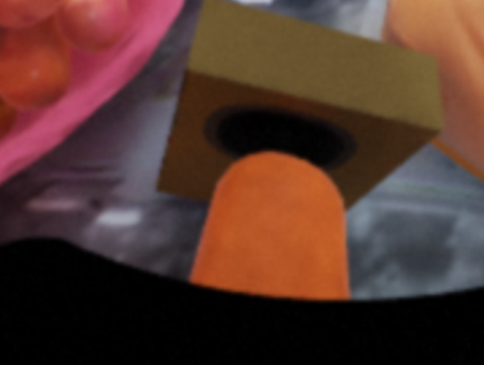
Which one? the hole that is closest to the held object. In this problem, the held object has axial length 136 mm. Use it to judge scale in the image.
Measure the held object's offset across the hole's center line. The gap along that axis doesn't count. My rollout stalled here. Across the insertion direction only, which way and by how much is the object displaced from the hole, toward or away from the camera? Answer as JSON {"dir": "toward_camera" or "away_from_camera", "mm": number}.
{"dir": "toward_camera", "mm": 7}
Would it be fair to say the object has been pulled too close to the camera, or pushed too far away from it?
pulled
